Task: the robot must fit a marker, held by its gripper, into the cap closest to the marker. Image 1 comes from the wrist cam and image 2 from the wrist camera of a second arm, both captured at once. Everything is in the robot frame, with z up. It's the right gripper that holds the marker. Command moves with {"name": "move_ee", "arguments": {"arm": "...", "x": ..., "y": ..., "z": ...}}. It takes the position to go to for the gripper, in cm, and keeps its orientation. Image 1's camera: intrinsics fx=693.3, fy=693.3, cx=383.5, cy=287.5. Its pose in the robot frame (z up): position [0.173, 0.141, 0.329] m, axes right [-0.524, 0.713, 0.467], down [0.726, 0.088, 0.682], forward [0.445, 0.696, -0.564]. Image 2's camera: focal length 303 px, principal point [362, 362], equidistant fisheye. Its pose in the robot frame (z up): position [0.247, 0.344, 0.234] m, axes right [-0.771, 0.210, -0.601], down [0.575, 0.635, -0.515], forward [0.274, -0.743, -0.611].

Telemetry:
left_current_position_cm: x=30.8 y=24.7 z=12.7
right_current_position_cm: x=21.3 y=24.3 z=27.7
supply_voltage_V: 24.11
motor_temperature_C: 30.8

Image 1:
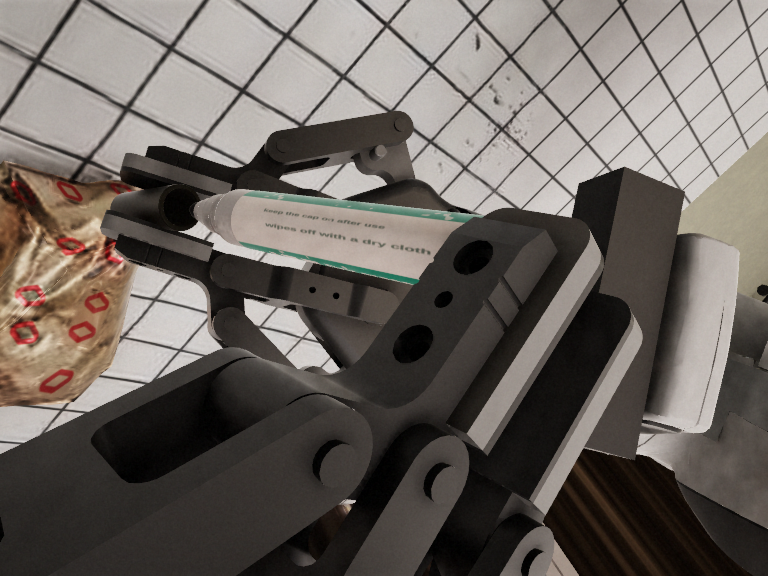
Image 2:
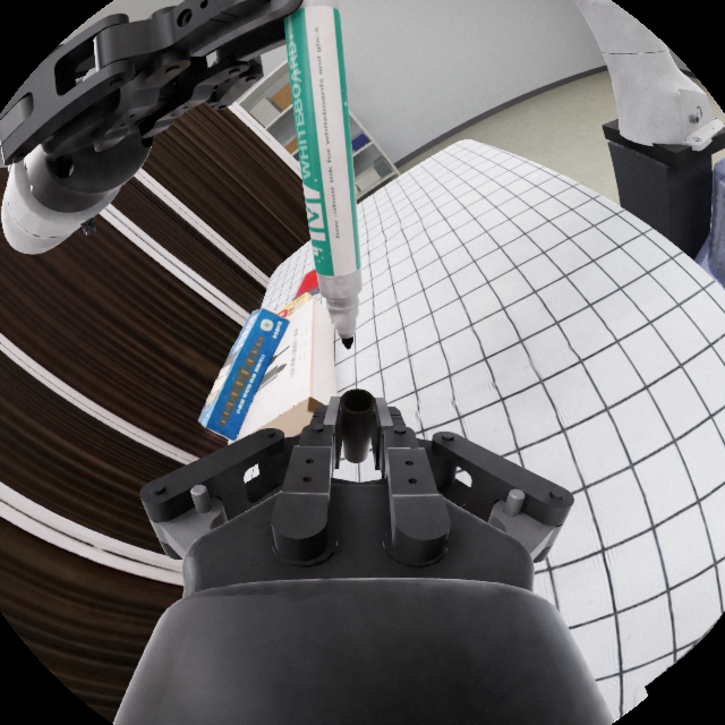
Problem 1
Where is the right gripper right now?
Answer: x=21.3 y=24.3 z=27.7
